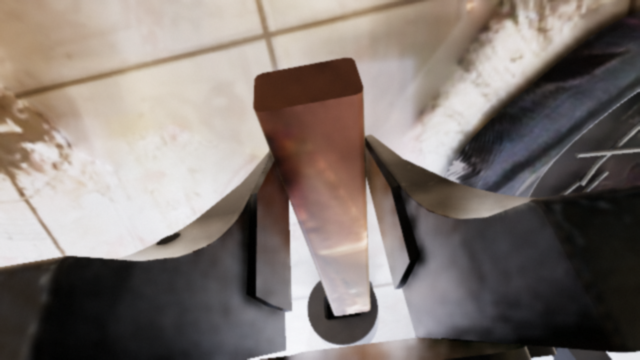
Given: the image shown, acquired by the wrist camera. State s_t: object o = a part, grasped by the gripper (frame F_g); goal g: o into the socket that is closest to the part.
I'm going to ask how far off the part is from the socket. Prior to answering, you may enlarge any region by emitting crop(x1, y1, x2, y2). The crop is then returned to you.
crop(300, 220, 410, 330)
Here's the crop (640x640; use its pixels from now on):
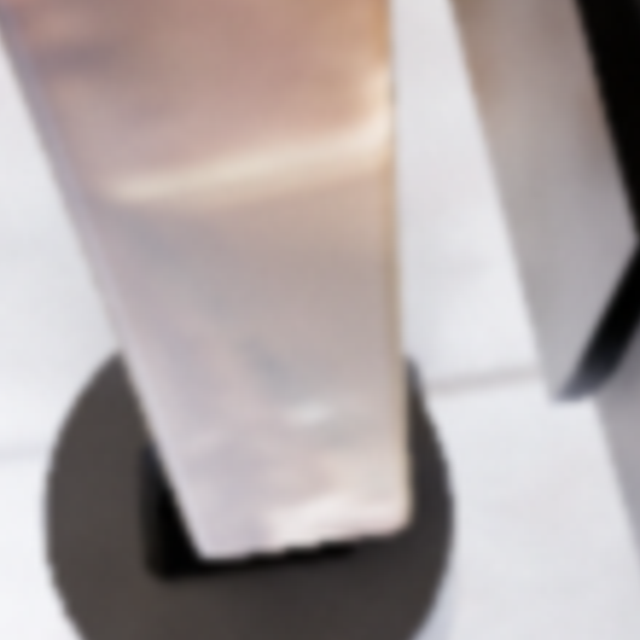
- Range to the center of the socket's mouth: 33.9 cm
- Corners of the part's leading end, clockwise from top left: (177, 426), (386, 392), (414, 527), (195, 562)
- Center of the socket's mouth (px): (244, 499)
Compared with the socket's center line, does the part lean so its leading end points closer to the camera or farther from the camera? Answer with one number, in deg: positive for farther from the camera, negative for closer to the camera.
1
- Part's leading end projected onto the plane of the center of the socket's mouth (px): (300, 500)
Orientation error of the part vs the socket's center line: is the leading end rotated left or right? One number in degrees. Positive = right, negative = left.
-1
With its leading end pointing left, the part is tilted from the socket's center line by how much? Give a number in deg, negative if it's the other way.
1
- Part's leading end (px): (293, 475)
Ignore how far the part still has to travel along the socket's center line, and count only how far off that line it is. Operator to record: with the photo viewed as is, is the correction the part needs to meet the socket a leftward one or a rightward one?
Leftward
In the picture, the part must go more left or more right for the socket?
More left
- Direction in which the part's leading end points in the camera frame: [0.14, 0.60, 0.79]
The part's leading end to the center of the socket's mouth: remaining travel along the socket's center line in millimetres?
Hard to tell from this far: roughly 0 to 32 mm. A closer look would help.
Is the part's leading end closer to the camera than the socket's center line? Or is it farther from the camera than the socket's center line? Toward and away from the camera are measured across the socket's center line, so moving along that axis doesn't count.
Closer
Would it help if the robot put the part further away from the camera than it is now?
Yes
